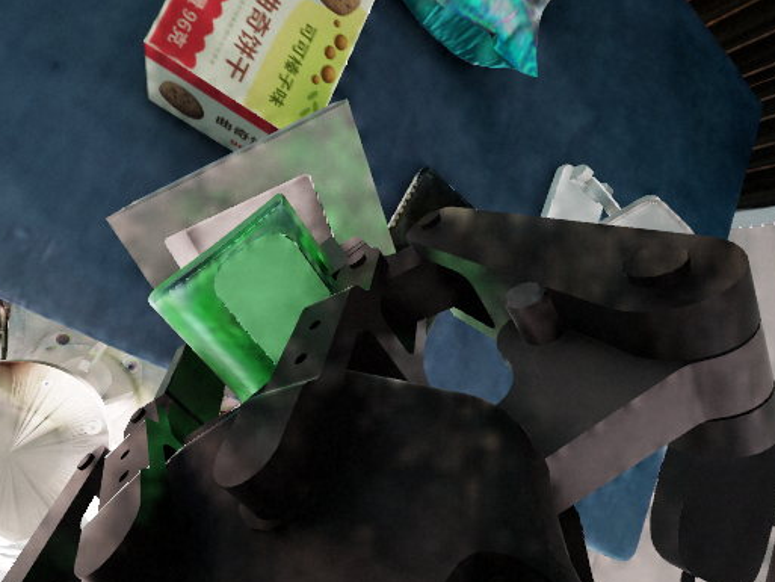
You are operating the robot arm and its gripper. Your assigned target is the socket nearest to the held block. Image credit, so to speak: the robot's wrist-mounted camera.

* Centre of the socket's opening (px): (271,282)
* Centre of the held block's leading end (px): (269,306)
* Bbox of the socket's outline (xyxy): [162, 171, 366, 367]
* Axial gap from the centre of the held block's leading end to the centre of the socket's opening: 12.5 mm
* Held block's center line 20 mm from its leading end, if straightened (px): (268,330)
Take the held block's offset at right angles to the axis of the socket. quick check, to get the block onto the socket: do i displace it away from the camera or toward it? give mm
toward the camera, 5.5 mm
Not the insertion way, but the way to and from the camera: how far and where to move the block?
5.5 mm closer to the camera
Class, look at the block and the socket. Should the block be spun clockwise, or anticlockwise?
clockwise
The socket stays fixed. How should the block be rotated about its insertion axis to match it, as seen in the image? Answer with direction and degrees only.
clockwise 12 degrees
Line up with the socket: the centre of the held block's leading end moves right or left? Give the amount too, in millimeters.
0.1 mm right
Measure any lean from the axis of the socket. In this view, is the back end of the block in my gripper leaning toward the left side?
Yes
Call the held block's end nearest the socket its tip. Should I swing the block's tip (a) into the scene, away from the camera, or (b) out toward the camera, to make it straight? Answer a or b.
b
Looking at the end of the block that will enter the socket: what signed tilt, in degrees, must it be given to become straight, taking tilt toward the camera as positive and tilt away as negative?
7°
